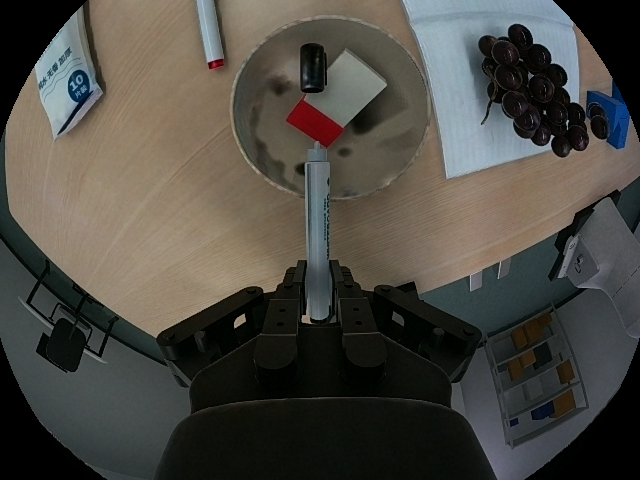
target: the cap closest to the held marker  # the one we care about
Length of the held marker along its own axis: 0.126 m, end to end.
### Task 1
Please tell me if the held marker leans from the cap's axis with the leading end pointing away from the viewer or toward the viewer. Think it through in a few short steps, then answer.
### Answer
If it were straight, the held marker would be seen about 87° from end-on
It's seen about 83° from end-on
Its tail end leans 87 - 83 = 4° toward the viewer, so its leading end points away from the viewer
=> away
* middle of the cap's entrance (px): [312, 90]
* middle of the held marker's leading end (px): [317, 141]
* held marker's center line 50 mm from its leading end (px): [317, 221]
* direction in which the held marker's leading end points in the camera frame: [-0.01, -0.95, -0.30]
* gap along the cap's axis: 32.6 mm
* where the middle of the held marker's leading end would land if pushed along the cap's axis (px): [316, 89]
